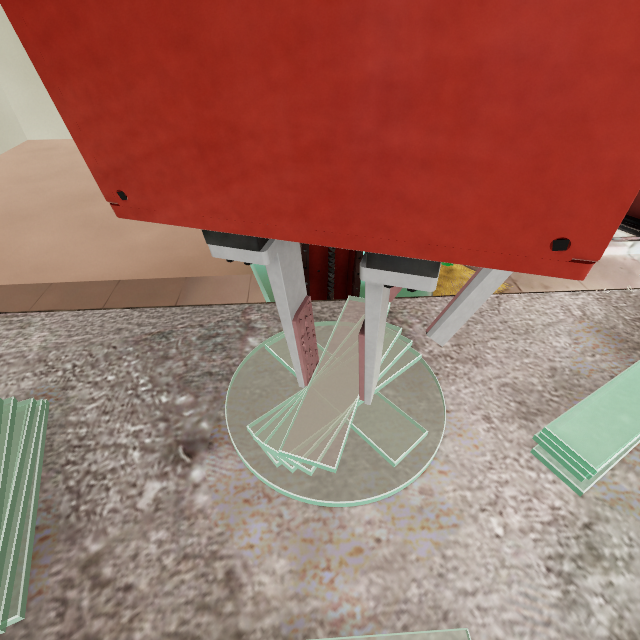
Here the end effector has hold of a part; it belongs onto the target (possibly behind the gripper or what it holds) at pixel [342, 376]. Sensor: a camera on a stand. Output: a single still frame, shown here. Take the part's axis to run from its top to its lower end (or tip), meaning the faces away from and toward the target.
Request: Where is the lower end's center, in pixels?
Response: (343, 369)

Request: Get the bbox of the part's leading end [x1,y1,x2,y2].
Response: [279, 299, 390, 473]

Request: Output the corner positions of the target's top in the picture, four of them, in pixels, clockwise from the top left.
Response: (363, 313), (402, 327), (311, 472), (261, 443)

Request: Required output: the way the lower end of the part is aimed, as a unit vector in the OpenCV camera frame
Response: [0.08, 0.72, 0.69]

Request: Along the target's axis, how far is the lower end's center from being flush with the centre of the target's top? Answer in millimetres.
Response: 7.3 mm

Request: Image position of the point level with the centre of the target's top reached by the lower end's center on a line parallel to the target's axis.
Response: (343, 377)

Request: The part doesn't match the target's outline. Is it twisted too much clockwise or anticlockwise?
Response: anticlockwise

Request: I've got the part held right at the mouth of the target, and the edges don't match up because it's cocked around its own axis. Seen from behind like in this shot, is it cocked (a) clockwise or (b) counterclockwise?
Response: b

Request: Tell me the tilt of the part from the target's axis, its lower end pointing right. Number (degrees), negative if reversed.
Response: +4

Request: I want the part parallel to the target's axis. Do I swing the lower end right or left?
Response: Left

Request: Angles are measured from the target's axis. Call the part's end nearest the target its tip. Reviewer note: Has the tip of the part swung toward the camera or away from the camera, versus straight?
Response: The tip has swung 4° away from the camera.

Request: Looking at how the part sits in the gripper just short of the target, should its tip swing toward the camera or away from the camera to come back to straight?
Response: Its tip should swing 4° toward the camera.

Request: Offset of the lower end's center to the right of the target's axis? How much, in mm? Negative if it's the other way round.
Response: +0.5
